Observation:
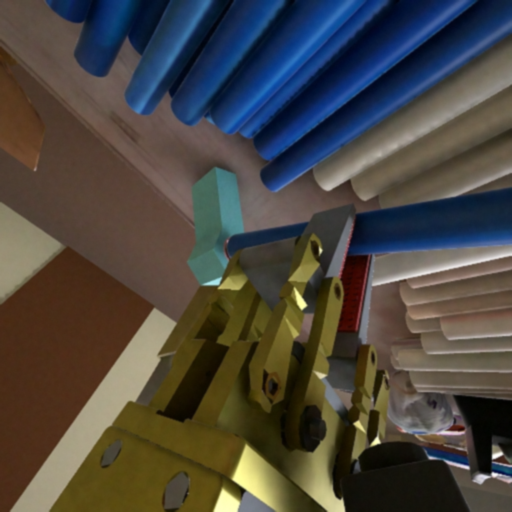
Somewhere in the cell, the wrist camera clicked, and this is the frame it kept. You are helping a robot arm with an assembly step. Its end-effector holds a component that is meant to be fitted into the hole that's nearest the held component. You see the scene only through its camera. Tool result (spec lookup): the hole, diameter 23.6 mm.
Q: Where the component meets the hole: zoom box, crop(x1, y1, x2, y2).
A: crop(170, 200, 270, 300)
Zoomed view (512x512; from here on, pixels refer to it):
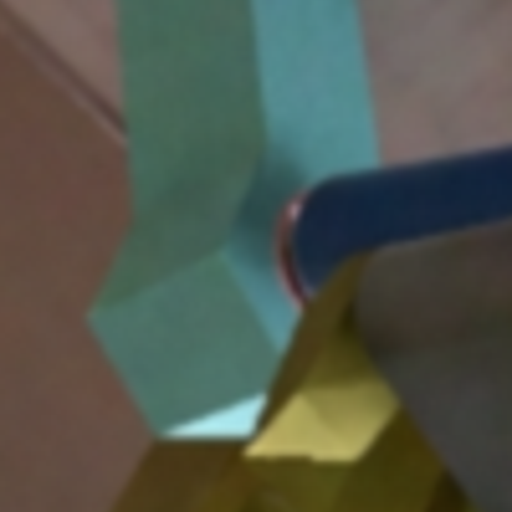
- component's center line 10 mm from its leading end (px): (387, 242)
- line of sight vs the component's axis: 43°
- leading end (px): (343, 248)
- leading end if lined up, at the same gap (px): (378, 245)
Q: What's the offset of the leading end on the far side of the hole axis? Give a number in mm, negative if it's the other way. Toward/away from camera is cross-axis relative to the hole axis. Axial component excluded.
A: -7.2
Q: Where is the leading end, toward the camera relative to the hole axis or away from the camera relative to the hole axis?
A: toward
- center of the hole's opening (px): (339, 263)
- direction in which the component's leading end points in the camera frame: [-0.72, 0.06, 0.69]
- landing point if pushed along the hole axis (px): (305, 266)
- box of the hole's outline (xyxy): [281, 195, 394, 332]
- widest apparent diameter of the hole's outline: 143 px
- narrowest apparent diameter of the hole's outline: 103 px
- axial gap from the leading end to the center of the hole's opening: 9.8 mm
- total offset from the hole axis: 7.5 mm
